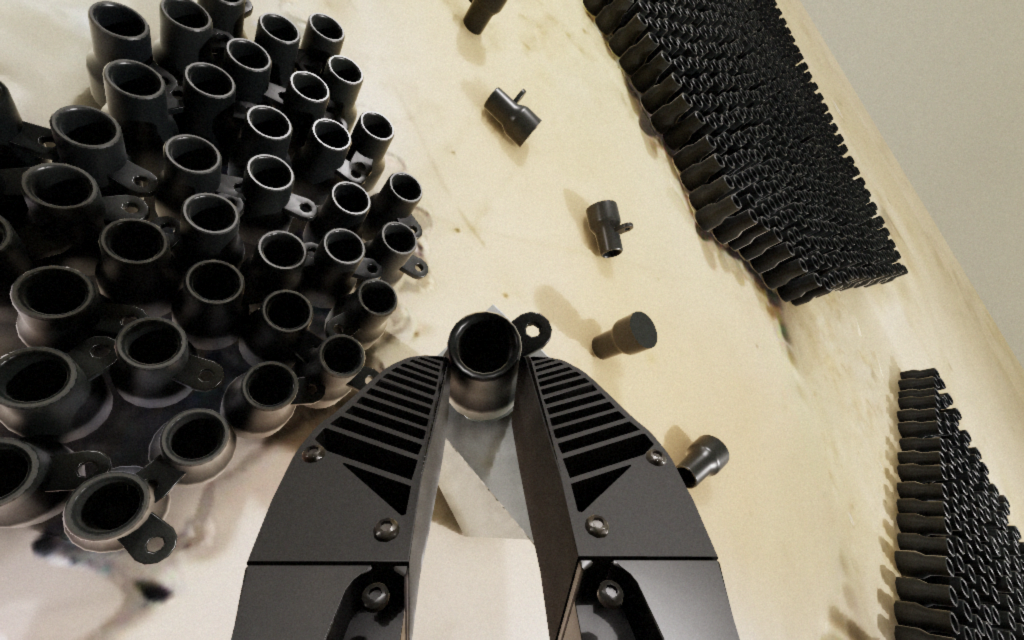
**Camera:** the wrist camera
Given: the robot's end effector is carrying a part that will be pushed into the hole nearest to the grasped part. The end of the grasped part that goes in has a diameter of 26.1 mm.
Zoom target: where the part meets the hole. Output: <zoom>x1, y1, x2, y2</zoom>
<zoom>390, 290, 590, 490</zoom>
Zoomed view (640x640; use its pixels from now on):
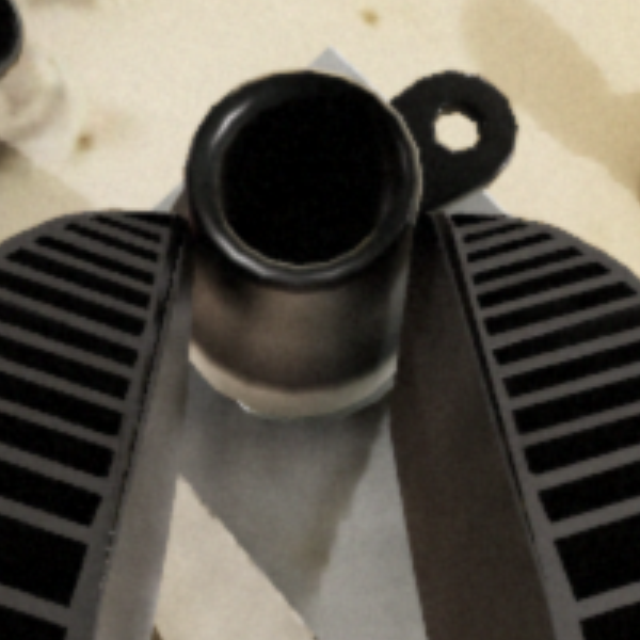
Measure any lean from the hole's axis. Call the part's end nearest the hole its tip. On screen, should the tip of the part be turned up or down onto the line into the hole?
down
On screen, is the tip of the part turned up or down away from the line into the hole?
up
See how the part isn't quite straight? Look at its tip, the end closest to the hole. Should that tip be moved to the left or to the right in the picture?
Right
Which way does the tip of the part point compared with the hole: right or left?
Left
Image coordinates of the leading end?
(298,289)
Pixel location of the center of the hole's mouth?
(309,293)
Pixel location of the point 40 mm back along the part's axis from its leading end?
(303,179)
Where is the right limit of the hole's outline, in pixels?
(437,287)
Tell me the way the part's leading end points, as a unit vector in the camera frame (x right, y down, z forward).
[-0.07, 0.34, 0.94]
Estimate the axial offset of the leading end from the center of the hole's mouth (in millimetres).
4.1 mm
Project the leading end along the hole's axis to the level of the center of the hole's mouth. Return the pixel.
(306,299)
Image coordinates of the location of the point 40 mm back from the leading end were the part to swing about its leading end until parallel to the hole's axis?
(182,158)
